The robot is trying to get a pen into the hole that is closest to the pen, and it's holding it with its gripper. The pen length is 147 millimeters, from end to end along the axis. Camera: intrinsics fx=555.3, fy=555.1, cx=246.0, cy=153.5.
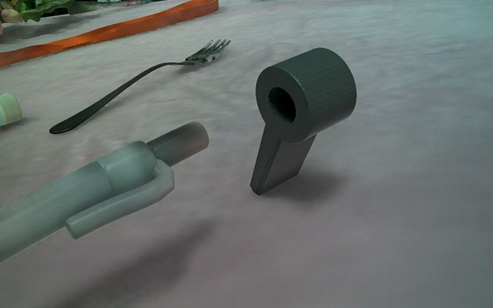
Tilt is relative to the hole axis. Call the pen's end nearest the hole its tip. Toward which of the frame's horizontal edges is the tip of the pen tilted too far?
Toward the top edge
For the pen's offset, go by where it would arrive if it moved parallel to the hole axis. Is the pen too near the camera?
No
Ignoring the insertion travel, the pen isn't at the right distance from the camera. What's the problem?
It's too far from the camera.
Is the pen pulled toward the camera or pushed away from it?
pushed
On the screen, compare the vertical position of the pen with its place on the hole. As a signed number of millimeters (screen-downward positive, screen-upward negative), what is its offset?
-2.8 mm
